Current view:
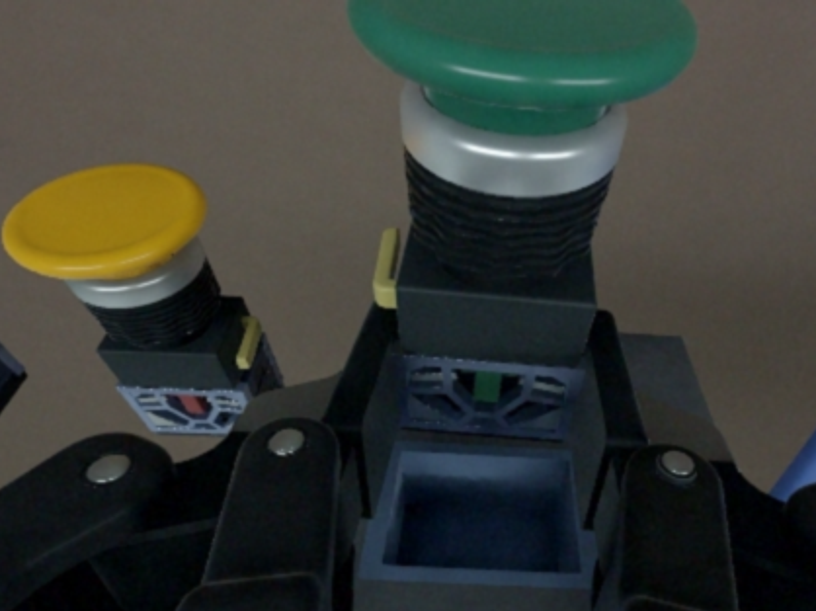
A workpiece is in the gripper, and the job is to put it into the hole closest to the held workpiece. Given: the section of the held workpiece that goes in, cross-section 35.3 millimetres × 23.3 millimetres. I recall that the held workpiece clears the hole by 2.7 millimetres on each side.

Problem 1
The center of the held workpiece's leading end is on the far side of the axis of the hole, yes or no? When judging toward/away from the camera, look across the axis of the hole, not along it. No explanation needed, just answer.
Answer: yes
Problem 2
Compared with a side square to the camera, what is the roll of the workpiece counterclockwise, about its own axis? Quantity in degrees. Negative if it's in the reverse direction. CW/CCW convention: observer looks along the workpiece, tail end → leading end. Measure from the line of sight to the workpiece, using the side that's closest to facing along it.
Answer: 1
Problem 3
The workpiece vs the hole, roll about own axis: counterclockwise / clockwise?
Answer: clockwise
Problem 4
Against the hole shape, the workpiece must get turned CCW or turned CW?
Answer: CCW
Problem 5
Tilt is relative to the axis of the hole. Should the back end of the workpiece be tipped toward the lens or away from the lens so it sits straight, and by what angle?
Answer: Away from the lens, 7°
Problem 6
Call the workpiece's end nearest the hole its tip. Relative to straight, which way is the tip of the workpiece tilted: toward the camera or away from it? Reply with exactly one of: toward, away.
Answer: away
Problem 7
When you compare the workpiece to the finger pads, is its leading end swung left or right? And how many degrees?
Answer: left, 1°
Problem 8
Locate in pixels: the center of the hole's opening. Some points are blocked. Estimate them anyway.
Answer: [484, 507]
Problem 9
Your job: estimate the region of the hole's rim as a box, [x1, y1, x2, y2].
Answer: [381, 451, 581, 573]
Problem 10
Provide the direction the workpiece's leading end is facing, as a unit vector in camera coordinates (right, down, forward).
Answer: [-0.07, 0.63, 0.78]
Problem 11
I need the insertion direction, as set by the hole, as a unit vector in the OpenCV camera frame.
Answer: [-0.07, 0.71, 0.70]
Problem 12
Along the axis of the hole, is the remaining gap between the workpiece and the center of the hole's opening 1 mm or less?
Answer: no
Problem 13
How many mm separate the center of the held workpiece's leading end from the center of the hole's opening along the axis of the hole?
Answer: 17 mm
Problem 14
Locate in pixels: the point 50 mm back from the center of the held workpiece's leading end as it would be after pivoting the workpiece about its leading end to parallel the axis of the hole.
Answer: [504, 181]
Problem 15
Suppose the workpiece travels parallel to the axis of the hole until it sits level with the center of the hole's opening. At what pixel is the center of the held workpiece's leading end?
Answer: [480, 443]
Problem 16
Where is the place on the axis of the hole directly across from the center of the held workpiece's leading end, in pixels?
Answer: [489, 462]
